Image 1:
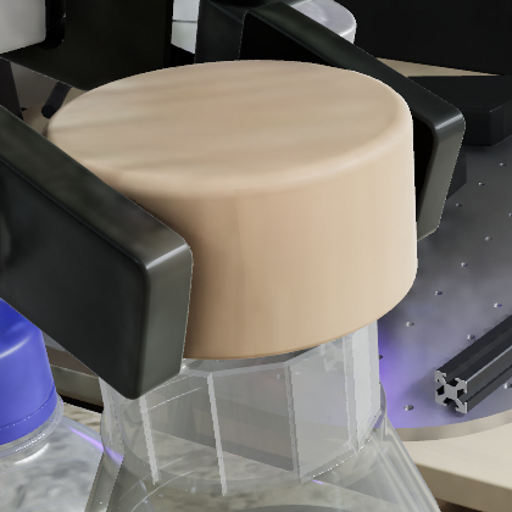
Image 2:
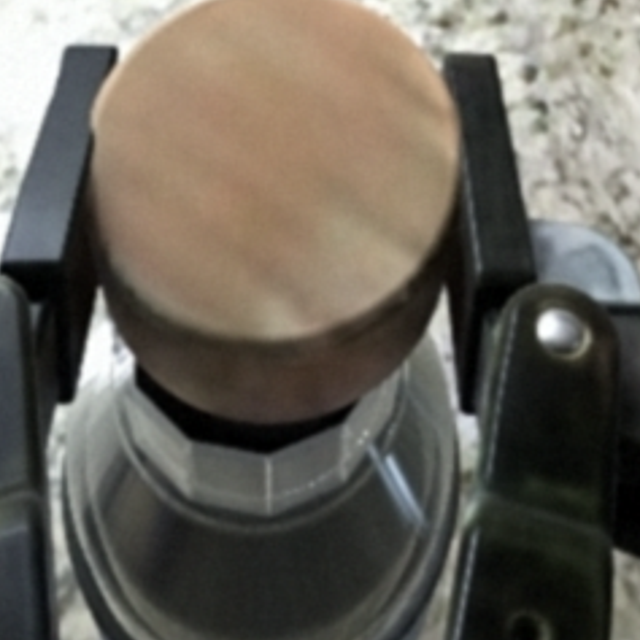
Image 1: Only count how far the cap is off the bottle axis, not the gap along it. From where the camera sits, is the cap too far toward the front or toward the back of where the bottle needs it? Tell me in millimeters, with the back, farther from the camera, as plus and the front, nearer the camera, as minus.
-5.5 mm
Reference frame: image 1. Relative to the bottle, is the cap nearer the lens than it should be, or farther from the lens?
Nearer
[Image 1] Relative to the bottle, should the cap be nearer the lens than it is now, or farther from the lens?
Farther
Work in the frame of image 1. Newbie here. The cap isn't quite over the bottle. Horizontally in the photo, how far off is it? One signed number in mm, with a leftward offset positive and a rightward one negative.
-2.3 mm
